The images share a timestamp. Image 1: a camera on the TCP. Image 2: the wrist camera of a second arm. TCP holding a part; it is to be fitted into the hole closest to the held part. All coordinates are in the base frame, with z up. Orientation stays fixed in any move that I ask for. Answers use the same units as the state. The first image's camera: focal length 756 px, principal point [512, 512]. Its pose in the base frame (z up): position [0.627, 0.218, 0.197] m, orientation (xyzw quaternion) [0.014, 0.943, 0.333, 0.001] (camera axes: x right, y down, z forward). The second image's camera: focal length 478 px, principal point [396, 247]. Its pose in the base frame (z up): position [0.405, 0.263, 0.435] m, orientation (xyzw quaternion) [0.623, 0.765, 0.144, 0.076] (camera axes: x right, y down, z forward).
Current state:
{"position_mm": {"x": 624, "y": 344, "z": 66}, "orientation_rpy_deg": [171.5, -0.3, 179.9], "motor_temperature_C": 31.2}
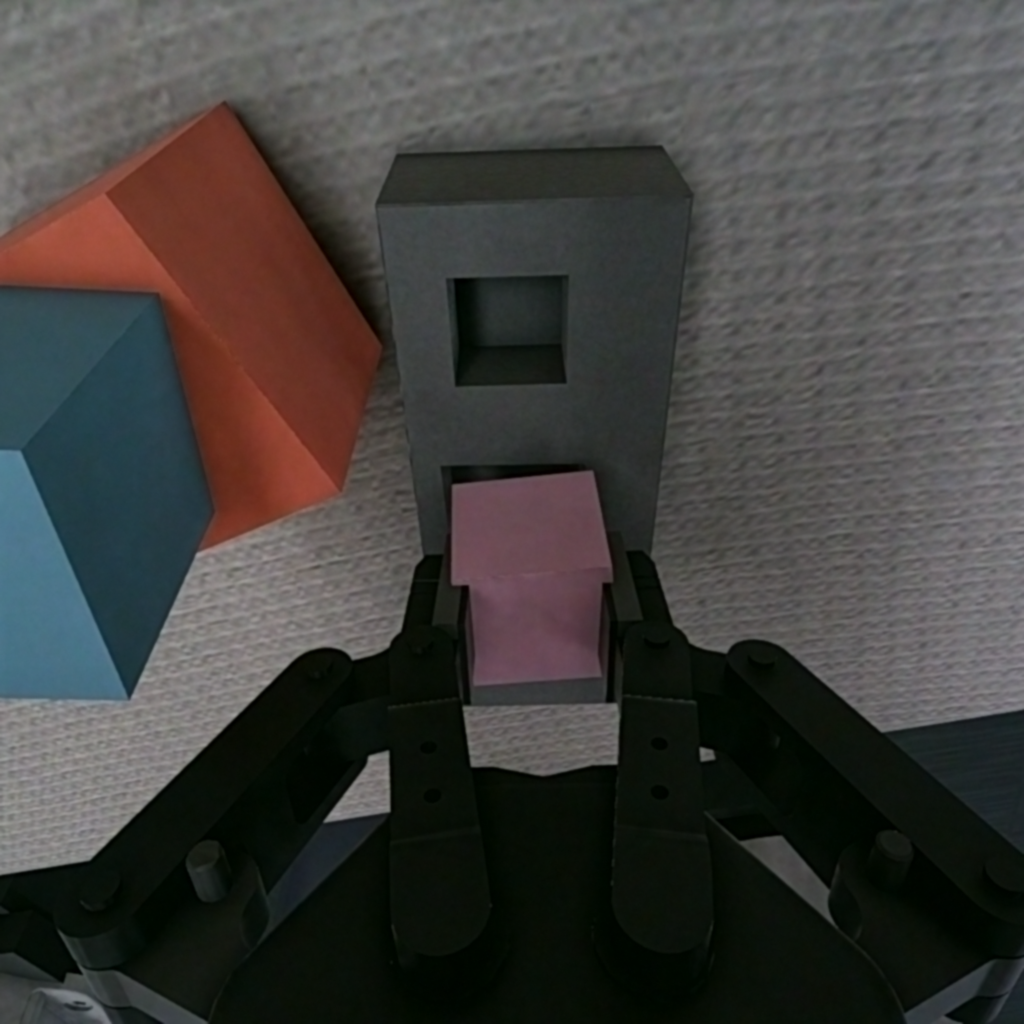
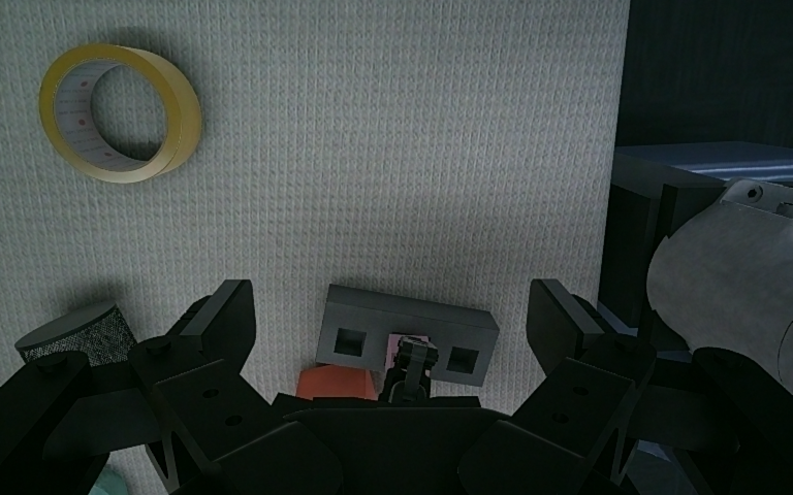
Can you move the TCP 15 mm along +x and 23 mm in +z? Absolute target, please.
{"x": 639, "y": 344, "z": 89}
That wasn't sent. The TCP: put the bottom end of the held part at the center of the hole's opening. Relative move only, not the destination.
{"x": 4, "y": 3, "z": -8}
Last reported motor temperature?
31.2 C
